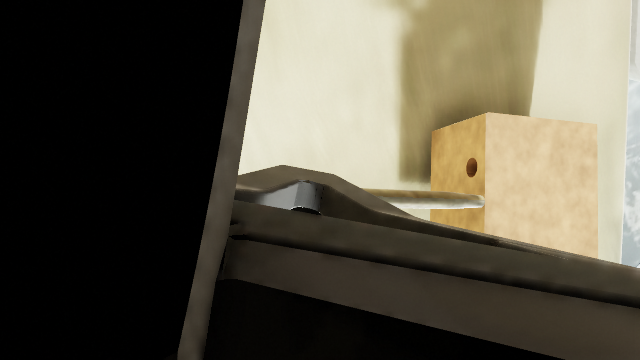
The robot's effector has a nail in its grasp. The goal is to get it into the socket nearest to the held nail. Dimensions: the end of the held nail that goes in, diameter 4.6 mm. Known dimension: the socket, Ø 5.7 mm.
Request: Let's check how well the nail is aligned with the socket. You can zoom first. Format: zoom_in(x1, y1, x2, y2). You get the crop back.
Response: zoom_in(360, 130, 550, 320)
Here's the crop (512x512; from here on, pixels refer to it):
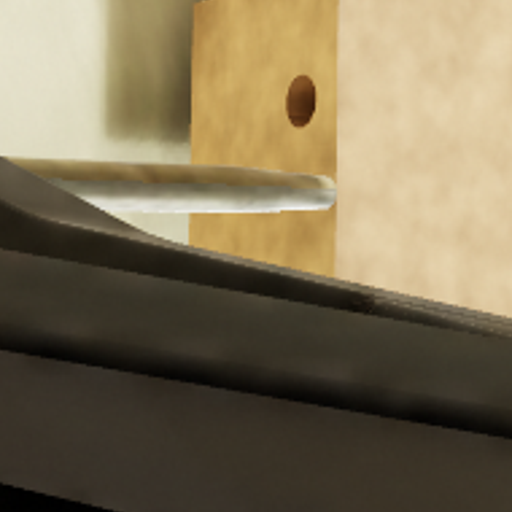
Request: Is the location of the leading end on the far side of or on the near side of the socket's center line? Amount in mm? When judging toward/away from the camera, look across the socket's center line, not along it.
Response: 6.8 mm to the near side
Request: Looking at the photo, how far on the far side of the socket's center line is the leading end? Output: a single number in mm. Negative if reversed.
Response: -6.8
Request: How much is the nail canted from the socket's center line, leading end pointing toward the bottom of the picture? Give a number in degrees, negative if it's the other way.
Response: -1
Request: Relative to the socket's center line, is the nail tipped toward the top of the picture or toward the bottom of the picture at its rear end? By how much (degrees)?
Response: 1° down
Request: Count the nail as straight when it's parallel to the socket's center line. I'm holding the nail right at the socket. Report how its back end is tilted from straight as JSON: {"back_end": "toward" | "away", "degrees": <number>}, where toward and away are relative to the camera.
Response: {"back_end": "toward", "degrees": 10}
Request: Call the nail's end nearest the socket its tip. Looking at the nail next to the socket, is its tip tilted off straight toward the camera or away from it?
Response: Its tip is tilted off away from the camera.
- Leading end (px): (325, 192)
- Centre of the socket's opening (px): (300, 101)
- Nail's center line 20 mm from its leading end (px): (164, 187)
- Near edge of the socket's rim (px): (316, 101)
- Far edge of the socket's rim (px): (286, 101)
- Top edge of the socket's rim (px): (302, 74)
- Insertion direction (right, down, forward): [0.97, 0.06, 0.25]
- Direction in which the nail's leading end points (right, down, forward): [0.90, 0.04, 0.42]
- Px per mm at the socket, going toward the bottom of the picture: 9.4
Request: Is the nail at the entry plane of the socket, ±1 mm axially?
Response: Yes
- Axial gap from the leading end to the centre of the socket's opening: 0.7 mm
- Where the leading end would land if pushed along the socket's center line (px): (331, 192)
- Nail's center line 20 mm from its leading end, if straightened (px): (144, 182)
